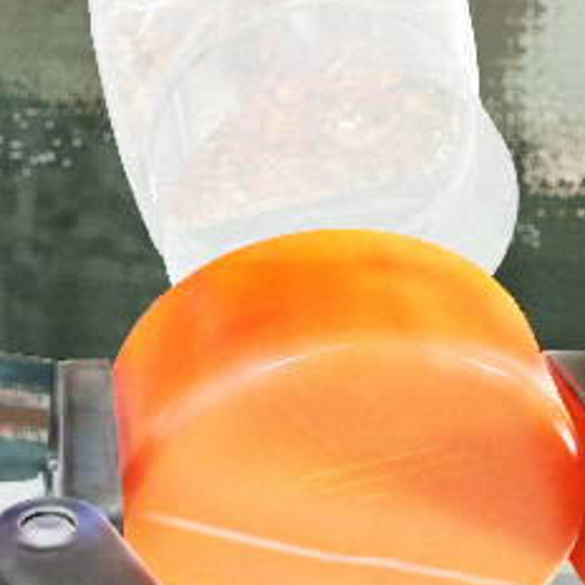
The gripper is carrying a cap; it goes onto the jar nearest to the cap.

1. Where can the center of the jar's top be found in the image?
[340, 229]
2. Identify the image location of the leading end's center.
[319, 403]
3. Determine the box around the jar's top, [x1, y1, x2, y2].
[163, 72, 519, 365]
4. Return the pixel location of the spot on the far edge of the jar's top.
[379, 357]
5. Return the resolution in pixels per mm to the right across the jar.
7.2
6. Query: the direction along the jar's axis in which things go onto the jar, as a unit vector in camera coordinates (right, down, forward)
[-0.06, -0.53, 0.85]
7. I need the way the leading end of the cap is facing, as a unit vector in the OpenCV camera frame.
[-0.04, -0.52, 0.85]
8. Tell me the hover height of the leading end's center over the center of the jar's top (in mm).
23.8 mm
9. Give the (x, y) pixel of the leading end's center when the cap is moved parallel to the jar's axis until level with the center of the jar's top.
[287, 289]
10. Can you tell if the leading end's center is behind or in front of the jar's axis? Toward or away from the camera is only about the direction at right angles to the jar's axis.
Behind
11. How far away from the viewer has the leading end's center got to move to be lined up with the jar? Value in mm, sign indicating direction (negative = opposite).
-7.5
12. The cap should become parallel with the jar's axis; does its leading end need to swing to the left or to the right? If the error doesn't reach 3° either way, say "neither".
neither
